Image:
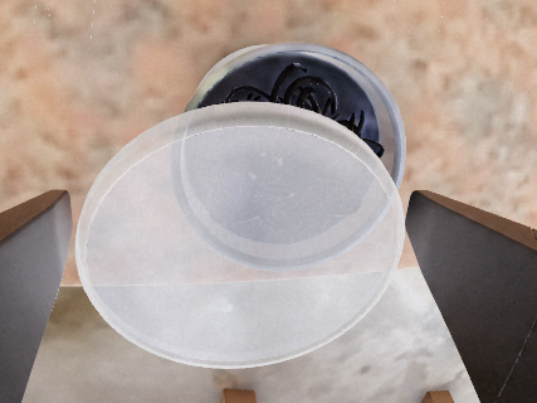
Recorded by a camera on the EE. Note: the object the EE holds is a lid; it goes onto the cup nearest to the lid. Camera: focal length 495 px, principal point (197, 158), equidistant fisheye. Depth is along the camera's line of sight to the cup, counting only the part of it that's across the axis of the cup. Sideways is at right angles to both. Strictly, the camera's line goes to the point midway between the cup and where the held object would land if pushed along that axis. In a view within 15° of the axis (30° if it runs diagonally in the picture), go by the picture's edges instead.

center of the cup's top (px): (294, 167)
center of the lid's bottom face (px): (242, 253)
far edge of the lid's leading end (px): (287, 344)
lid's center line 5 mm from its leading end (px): (244, 266)
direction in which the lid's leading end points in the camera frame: [-0.02, -0.50, 0.87]

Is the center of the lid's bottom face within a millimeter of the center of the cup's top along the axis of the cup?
no
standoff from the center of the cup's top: 38 mm
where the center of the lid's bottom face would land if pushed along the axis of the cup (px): (229, 193)
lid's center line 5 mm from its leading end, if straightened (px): (244, 263)

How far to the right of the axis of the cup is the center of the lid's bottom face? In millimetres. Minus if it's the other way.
-23

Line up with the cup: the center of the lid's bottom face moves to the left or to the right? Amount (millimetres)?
right, 23 mm

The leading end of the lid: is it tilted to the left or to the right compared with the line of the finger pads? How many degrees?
0°

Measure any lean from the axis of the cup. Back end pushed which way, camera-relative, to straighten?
Toward the camera.

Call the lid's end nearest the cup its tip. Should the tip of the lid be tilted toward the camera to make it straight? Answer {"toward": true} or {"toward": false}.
{"toward": false}
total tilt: 11°
